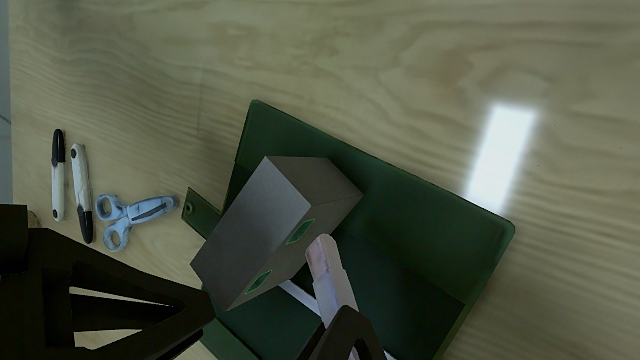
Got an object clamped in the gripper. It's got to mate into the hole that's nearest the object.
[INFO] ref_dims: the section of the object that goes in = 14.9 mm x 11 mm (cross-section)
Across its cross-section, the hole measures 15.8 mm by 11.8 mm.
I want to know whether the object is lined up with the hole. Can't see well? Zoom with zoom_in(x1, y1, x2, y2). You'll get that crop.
zoom_in(260, 170, 420, 330)
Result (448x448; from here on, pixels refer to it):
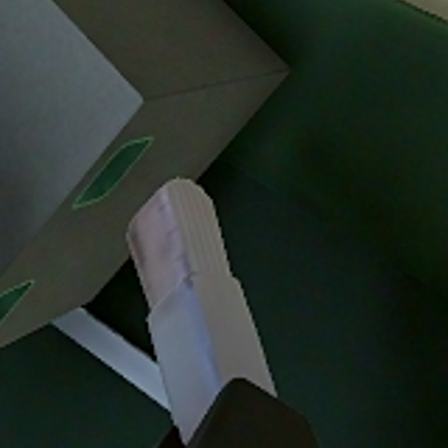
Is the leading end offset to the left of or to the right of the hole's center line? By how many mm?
3.4 mm right
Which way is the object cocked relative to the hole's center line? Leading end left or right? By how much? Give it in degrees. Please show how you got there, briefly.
Leading end at (163, 200)
30 mm back along its center line: (208, 353)
If it were straight, that would be at (278, 329)
The difference has a component of 67.7 px left
At about 6.08 px/mm, that's 67.7 / 6.08 = 11.1 mm
Its tail end leans asin(11.1 / 30) = 22° that way, so its leading end points right
Answer: 22 degrees right
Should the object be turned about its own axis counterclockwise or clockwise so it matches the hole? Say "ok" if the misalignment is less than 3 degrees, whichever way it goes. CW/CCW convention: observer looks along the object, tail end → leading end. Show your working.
Across its leading end, its midline runs from (144, 197) to (182, 203)
Matched to the hole, that would run from (146, 195) to (180, 205)
So it's rolled about 9° counterclockwise
Answer: clockwise
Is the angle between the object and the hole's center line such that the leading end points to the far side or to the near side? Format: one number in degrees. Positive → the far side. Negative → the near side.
23
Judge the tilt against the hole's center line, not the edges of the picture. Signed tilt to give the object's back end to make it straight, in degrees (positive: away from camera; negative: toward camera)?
+23°
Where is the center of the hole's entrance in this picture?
(113, 172)
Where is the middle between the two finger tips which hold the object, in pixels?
(236, 422)
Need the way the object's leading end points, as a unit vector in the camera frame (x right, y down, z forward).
[-0.24, -0.71, 0.66]
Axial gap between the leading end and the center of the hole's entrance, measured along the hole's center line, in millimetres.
10.0 mm
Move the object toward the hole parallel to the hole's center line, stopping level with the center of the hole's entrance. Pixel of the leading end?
(127, 160)
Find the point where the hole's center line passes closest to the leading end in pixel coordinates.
(149, 212)
